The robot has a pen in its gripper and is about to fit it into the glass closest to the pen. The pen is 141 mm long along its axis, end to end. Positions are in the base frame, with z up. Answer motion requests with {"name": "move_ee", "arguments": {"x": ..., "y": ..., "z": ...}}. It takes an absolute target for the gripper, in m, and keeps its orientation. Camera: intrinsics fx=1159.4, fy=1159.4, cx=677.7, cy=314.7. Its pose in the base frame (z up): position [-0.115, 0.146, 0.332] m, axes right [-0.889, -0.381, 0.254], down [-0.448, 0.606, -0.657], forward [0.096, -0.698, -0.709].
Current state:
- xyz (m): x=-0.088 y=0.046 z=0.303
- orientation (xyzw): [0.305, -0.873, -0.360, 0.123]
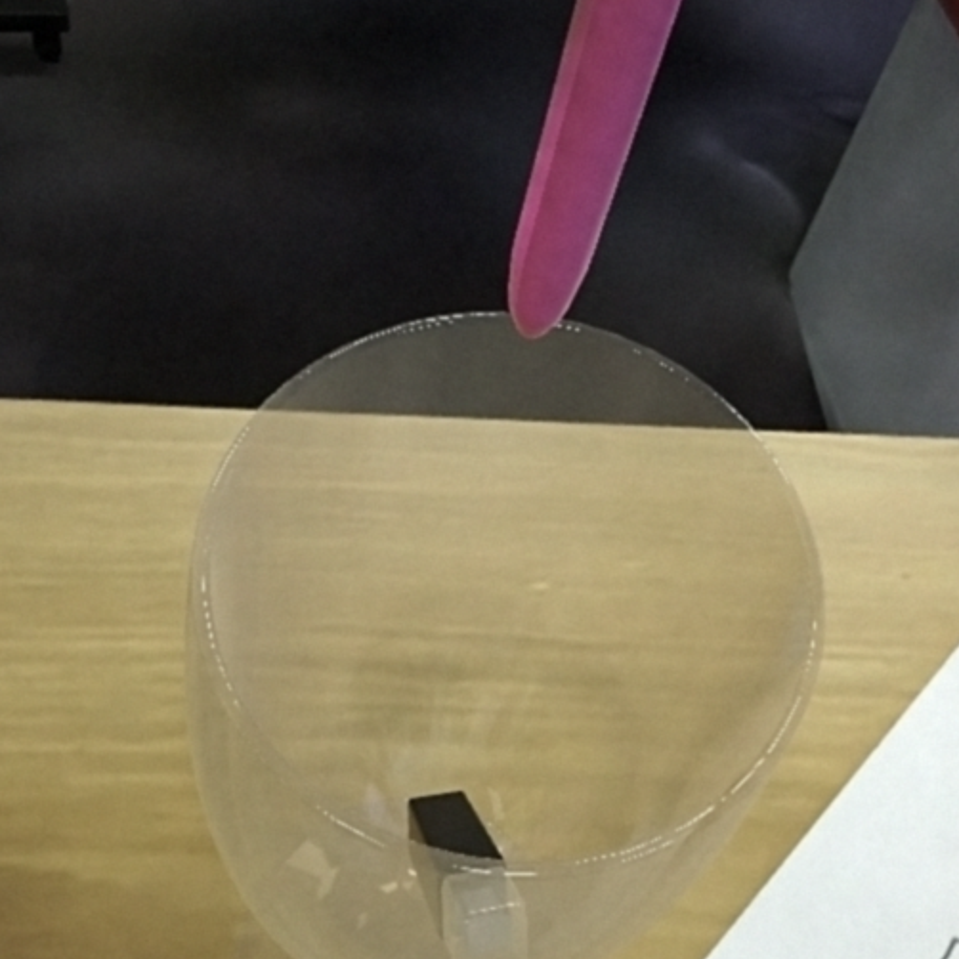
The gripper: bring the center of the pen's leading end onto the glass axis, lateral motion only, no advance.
{"name": "move_ee", "arguments": {"x": -0.104, "y": 0.074, "z": 0.303}}

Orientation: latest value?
[0.305, -0.873, -0.360, 0.123]
